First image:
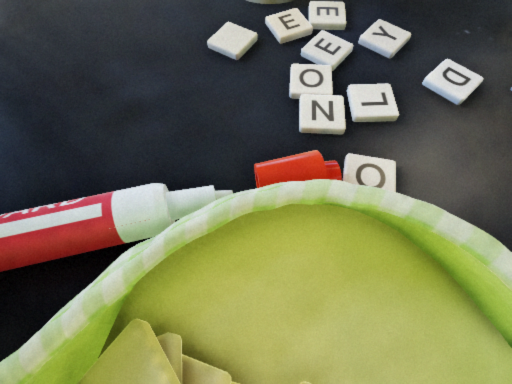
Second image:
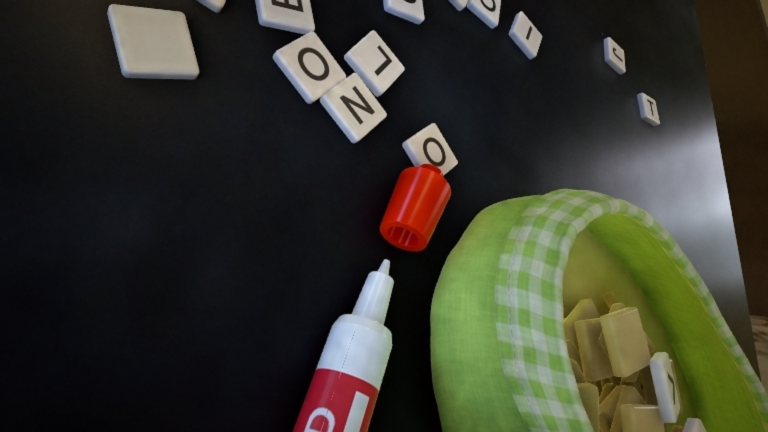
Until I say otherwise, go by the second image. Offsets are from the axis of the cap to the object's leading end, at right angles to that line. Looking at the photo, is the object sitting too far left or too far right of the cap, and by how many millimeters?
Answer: Too far left, 1.6 mm
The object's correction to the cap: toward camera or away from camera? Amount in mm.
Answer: Toward camera, 1.7 mm.
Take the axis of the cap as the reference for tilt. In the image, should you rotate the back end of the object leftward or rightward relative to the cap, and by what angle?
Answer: Leftward, 4.8°
